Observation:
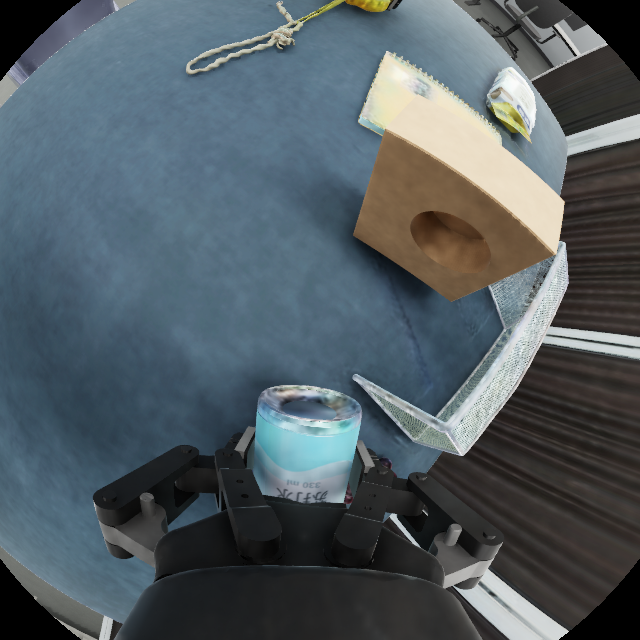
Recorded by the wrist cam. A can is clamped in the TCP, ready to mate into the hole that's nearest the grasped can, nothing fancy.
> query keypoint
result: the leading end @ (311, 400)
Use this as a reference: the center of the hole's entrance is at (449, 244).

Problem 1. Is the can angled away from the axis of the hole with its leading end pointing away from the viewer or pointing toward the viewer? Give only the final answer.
toward

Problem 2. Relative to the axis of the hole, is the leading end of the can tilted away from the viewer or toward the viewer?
toward

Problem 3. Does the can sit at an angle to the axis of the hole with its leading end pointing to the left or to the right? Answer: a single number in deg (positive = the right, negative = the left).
-24

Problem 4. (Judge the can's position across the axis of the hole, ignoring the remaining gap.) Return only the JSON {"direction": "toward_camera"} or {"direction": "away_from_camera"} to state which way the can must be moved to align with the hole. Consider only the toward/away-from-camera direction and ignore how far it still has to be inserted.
{"direction": "away_from_camera"}

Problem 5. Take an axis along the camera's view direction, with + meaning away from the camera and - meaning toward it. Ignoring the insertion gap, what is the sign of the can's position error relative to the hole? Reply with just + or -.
-
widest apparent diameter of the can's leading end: 104 px
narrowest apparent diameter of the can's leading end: 35 px
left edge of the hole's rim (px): (411, 222)
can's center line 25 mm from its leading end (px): (305, 441)
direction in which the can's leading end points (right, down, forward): [0.13, -0.99, -0.05]
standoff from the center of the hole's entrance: 0.123 m
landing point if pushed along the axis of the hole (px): (422, 224)
